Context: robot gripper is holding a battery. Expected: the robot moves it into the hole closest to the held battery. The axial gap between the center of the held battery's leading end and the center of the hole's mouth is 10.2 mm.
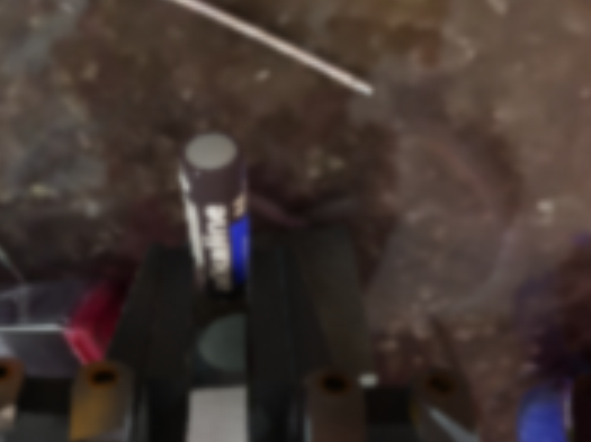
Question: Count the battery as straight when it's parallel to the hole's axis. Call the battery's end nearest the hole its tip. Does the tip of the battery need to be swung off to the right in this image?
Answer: Yes.
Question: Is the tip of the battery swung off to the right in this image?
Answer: No.
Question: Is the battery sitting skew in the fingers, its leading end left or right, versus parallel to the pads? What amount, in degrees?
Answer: 4° right
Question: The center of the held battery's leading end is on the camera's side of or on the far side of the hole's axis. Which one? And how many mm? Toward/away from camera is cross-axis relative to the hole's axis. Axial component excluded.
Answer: 12 mm to the far side
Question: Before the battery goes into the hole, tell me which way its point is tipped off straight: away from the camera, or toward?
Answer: Away
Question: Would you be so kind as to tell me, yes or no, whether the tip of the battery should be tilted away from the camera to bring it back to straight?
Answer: No
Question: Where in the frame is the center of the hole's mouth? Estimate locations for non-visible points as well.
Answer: [236, 341]
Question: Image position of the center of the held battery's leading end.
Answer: [224, 283]
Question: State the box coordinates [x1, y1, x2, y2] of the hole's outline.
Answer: [200, 314, 273, 370]
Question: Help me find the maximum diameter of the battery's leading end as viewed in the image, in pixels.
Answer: 50
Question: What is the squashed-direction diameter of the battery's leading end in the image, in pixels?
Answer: 41
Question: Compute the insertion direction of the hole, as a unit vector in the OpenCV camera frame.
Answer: [0.19, 0.70, 0.68]
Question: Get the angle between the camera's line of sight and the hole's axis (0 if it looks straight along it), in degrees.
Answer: 41
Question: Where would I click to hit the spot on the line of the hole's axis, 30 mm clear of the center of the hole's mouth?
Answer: [221, 259]
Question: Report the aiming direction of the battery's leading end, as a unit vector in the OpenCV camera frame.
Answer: [0.13, 0.57, 0.81]
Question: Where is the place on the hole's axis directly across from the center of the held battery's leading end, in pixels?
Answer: [232, 315]
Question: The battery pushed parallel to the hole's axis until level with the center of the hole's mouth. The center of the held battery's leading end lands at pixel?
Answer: [229, 309]
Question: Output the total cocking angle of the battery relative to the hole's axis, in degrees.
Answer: 11
